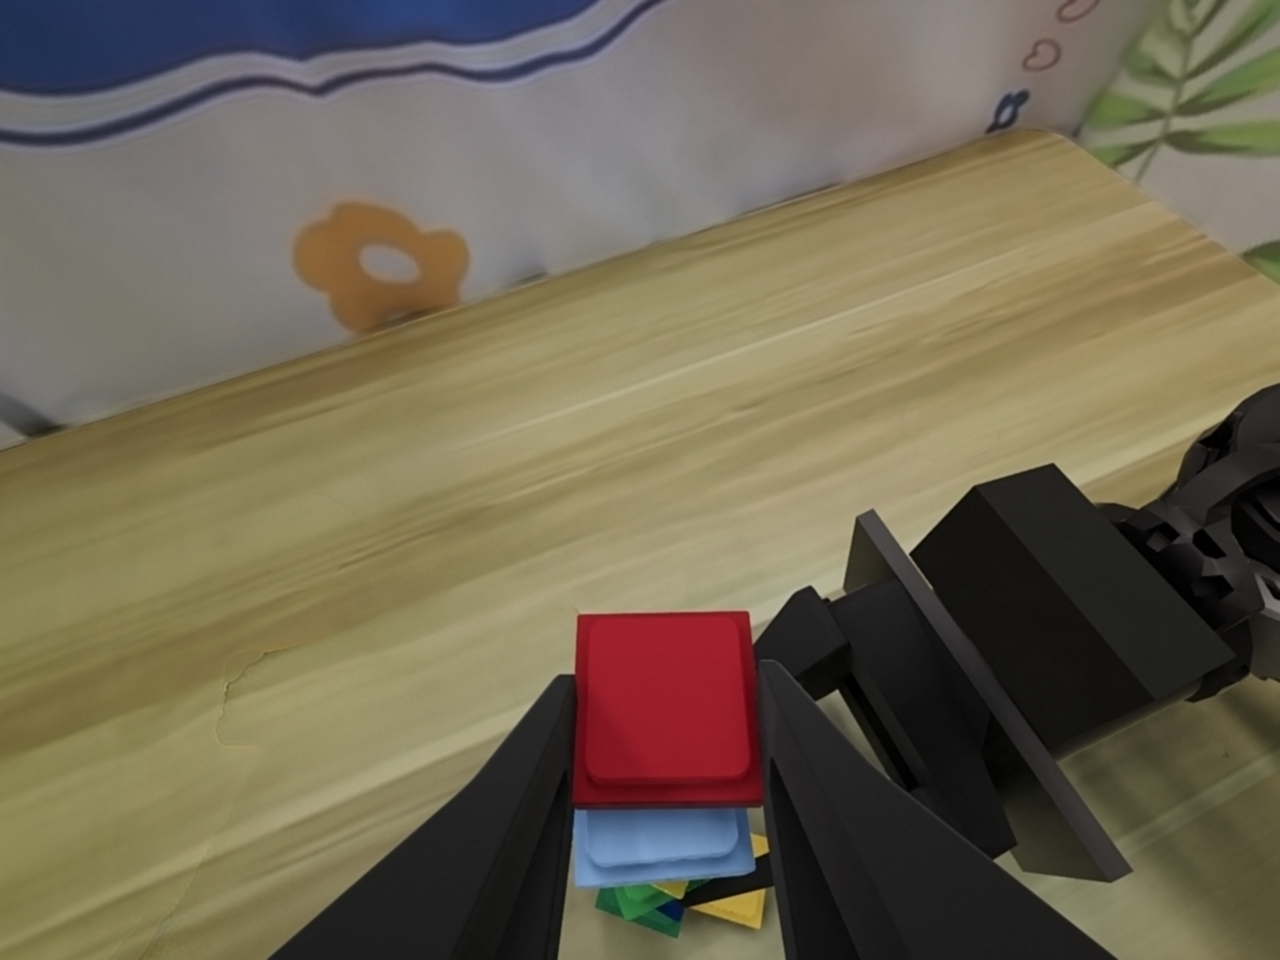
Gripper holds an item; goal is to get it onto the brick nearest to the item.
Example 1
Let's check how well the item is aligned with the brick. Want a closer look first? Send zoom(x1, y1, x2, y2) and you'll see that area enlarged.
zoom(500, 440, 930, 870)
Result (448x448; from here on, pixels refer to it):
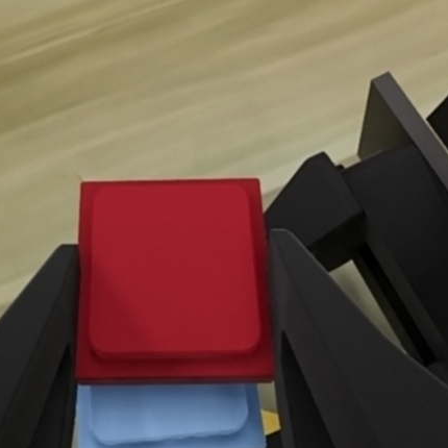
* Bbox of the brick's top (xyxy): [83, 264, 252, 446]
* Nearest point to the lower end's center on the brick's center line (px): [162, 345]

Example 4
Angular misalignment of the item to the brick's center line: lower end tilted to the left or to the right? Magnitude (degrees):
Left, 1 deg
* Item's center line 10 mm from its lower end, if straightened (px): [171, 269]
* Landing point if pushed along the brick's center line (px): [172, 290]

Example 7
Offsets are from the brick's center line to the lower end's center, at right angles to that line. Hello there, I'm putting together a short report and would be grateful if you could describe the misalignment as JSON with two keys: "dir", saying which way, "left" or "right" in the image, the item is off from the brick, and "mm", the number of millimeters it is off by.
{"dir": "right", "mm": 1.9}

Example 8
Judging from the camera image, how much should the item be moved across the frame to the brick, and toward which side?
1.9 mm toward the left

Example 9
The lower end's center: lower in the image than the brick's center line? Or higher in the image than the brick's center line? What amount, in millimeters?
Higher, 9.9 mm

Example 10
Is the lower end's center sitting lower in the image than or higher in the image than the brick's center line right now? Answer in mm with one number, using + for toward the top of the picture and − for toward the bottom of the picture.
9.9
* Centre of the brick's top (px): [163, 350]

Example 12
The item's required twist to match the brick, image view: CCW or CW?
CCW

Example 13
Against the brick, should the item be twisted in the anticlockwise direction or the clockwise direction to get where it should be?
anticlockwise
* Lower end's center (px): [172, 284]
